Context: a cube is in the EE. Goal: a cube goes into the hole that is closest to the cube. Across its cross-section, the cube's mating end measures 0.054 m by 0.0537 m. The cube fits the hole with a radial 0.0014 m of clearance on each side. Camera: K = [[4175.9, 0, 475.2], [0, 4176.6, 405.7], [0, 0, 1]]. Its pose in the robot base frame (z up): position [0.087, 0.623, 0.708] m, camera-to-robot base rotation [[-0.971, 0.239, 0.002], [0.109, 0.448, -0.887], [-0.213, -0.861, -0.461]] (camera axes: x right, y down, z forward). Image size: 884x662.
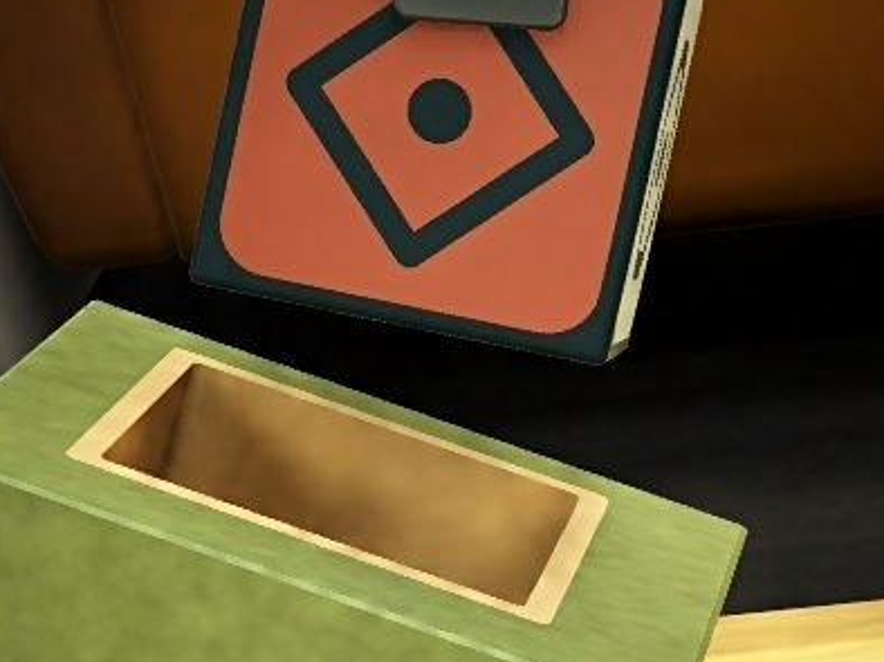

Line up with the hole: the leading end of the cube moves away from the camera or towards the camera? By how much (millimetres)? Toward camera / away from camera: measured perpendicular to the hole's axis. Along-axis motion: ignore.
1.5 mm towards
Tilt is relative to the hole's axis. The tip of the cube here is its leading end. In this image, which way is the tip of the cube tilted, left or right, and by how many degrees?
Right, 7 degrees
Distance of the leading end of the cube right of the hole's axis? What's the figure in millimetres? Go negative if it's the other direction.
1.8
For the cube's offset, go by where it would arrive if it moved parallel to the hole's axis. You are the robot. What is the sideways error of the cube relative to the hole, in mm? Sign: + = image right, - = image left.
+1.8 mm
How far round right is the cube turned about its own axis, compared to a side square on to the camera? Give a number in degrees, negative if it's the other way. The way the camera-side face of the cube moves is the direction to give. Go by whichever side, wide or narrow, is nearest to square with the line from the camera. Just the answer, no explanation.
-5
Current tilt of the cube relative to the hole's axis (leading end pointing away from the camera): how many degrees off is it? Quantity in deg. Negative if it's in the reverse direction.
-12
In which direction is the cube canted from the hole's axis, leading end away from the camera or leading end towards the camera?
Towards
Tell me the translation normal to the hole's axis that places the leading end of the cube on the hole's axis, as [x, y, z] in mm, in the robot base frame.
[1.7, 1.0, 1.2]
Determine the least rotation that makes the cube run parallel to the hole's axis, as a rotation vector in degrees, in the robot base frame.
[-11, -4, -7]
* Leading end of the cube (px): (416, 319)
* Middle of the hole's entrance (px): (351, 477)
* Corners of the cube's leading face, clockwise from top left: (185, 282), (245, 275), (627, 353), (606, 367)
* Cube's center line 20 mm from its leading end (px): (446, 168)
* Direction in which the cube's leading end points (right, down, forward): [-0.20, 0.98, 0.06]
